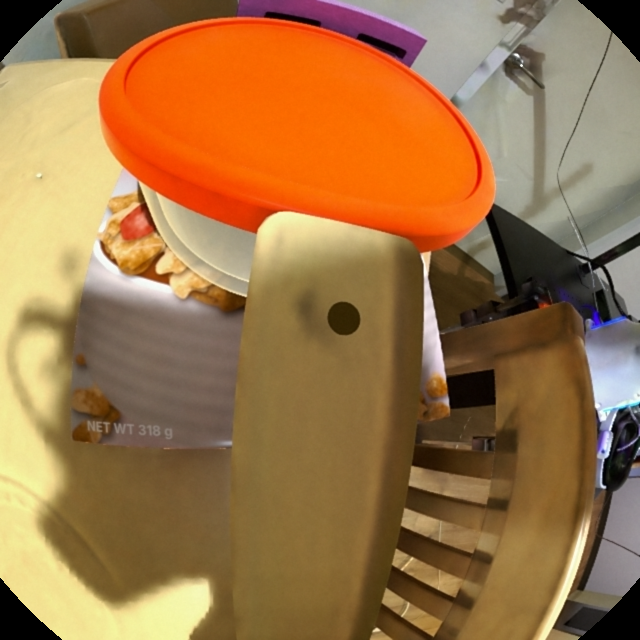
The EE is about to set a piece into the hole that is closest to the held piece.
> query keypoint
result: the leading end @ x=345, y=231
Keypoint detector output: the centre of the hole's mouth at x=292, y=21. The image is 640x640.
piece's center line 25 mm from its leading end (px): x=336, y=368
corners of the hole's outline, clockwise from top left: x=265, y=10, x=322, y=21, x=317, y=33, x=262, y=23
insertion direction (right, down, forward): [-0.05, -0.95, 0.29]
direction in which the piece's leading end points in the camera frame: [0.09, -0.97, 0.25]

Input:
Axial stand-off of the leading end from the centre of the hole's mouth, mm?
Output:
Unclear when looking along the axis: probably 150 to 172 mm. A side view would settle it.
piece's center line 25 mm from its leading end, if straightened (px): x=357, y=368
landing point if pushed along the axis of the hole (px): x=314, y=21

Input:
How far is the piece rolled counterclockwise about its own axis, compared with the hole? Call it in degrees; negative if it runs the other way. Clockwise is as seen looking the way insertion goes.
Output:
3.8

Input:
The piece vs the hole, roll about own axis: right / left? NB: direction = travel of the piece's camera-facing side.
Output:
left

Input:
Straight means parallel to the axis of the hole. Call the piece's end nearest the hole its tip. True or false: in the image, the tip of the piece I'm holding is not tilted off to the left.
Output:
True

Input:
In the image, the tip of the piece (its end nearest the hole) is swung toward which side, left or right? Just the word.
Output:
right

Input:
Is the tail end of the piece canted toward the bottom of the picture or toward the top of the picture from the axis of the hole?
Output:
down

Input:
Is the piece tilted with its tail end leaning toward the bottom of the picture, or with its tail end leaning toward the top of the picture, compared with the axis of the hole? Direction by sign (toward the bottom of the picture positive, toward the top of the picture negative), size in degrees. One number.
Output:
2.7
